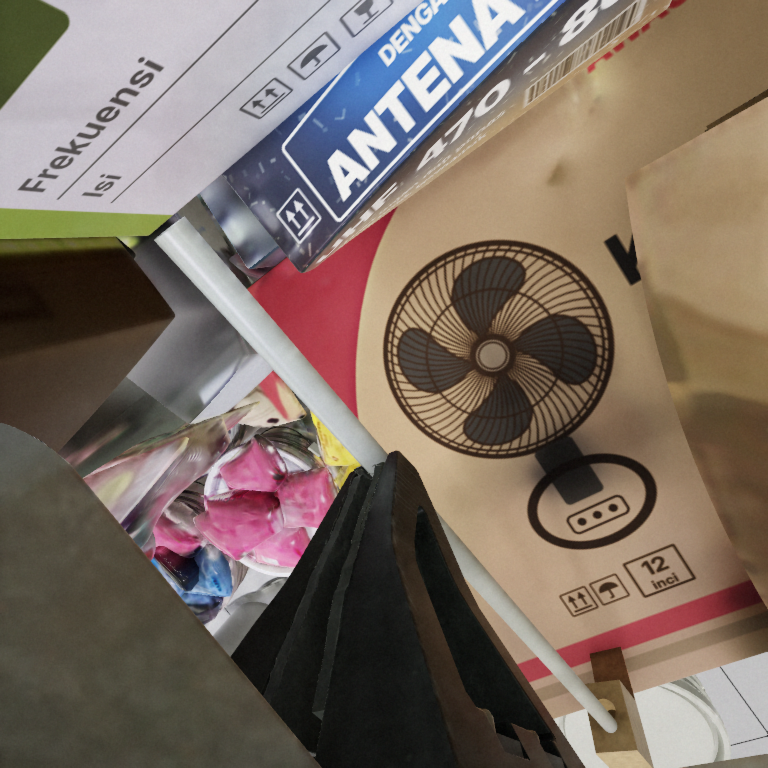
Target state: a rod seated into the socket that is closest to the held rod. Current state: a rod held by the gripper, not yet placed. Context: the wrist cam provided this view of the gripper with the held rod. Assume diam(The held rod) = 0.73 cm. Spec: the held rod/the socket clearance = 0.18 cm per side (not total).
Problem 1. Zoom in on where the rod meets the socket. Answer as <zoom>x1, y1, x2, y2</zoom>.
<zoom>560, 660, 660, 760</zoom>
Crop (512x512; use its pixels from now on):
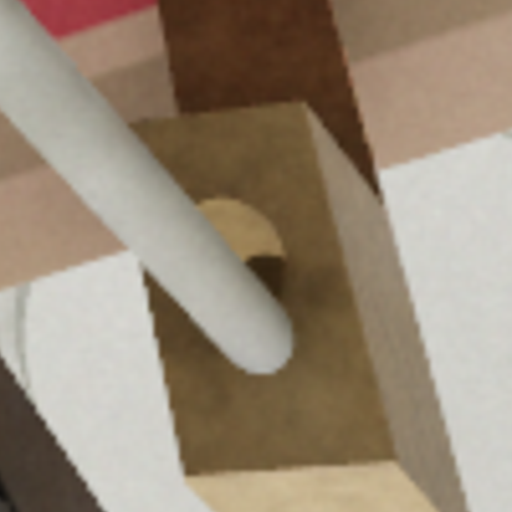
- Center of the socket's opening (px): (229,258)
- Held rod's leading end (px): (253,330)
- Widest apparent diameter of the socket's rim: 128 px
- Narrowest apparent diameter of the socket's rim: 105 px
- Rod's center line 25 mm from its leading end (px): (179,246)
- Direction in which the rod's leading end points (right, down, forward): [0.52, 0.68, 0.51]
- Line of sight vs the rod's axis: 19 deg
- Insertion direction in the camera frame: [0.54, 0.70, 0.46]
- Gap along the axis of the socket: 1 mm
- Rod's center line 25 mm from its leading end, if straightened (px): (169,233)
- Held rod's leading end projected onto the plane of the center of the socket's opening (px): (258,335)
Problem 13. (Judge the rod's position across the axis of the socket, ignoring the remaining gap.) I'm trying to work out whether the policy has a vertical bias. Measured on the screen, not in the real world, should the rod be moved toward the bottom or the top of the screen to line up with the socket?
Top
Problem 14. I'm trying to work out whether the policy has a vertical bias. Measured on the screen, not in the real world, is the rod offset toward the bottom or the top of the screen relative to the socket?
Bottom
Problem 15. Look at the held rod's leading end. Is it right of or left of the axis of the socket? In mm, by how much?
0 mm
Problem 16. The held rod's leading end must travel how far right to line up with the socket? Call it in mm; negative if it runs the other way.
0
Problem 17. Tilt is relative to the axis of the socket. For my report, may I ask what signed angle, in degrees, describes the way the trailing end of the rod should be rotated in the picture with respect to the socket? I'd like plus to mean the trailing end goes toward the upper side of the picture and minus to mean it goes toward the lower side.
+3°
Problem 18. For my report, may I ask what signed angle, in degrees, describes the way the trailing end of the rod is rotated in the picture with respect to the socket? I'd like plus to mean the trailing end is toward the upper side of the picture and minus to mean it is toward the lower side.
-3°
